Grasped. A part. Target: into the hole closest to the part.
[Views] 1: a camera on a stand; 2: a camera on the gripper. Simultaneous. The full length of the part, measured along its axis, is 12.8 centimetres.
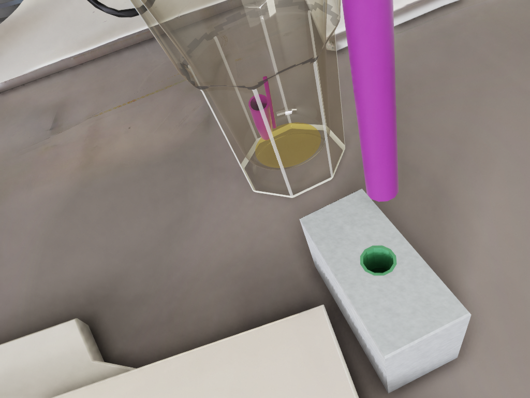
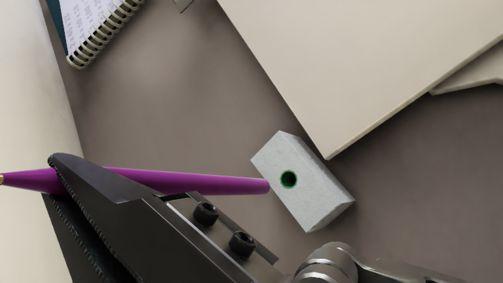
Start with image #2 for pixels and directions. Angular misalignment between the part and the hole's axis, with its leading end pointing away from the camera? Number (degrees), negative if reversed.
0

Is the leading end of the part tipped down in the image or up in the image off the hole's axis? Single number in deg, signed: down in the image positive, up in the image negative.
+1

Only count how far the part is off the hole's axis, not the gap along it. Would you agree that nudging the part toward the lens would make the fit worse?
No

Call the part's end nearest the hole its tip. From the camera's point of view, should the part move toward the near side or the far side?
Toward the near side.

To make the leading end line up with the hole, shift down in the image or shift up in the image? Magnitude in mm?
4.3 mm up
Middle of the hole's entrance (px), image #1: [378, 260]
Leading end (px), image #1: [382, 189]
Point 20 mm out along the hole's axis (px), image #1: [374, 223]
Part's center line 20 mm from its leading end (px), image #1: [377, 134]
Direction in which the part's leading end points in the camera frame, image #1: [0.29, 0.63, 0.72]
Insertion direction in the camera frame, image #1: [0.27, 0.65, 0.71]
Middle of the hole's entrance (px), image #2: [288, 179]
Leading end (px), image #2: [262, 186]
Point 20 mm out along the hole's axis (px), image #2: [274, 179]
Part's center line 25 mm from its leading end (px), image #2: [238, 186]
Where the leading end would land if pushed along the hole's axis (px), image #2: [285, 186]
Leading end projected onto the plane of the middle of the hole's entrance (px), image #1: [385, 250]

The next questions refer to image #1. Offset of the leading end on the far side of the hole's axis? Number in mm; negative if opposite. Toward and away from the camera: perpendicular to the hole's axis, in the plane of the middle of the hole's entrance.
+3.8

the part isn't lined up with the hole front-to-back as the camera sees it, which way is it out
back, away from the camera
